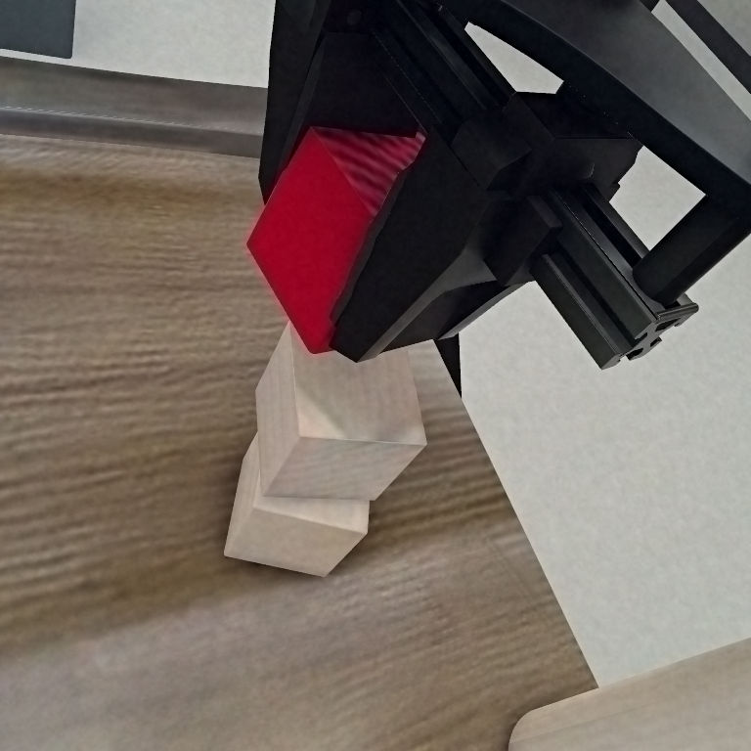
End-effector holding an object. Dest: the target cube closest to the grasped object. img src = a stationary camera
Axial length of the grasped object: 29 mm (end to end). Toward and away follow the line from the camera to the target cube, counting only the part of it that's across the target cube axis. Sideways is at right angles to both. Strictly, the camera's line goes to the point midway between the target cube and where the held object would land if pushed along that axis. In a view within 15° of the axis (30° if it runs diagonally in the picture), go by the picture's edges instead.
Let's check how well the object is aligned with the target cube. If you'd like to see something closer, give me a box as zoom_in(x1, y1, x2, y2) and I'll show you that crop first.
zoom_in(160, 190, 590, 620)
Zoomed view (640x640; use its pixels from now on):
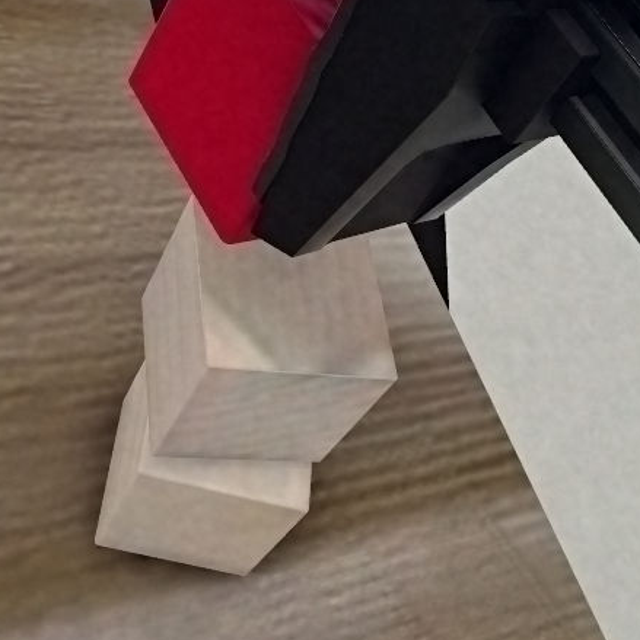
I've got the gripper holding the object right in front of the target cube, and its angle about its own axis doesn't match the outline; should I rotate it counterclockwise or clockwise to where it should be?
Rotate it 23.4° clockwise.
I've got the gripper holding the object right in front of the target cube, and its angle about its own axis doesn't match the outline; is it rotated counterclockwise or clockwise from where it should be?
It's rotated 23.4° counterclockwise from where it should be.
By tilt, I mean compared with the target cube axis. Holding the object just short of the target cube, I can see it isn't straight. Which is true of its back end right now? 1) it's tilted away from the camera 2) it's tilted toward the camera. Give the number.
1
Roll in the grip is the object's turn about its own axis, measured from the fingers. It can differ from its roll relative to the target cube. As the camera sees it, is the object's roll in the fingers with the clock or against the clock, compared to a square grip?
against the clock
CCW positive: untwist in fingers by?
-1.9°
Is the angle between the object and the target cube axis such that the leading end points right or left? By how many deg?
left, 3.5°
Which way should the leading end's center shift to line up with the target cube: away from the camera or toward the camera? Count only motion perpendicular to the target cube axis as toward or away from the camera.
toward
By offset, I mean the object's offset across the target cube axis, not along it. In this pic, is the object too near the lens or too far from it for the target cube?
Too far
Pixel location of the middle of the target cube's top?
[294, 283]
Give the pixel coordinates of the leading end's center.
[258, 150]
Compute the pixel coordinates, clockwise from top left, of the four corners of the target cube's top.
[190, 190], [366, 216], [401, 379], [207, 365]
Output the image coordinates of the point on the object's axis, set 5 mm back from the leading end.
[274, 125]
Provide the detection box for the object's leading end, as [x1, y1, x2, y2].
[124, 71, 383, 246]
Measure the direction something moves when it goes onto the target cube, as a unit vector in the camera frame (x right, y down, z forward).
[-0.39, 0.55, 0.73]
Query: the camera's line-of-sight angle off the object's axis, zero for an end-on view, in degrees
52.3°
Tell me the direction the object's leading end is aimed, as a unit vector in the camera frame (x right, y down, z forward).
[-0.48, 0.58, 0.66]
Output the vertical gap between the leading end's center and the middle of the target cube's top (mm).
15.6 mm
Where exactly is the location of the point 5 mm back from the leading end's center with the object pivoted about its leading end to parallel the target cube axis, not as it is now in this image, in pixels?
[271, 125]
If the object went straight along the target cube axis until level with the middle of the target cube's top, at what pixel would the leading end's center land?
[221, 217]
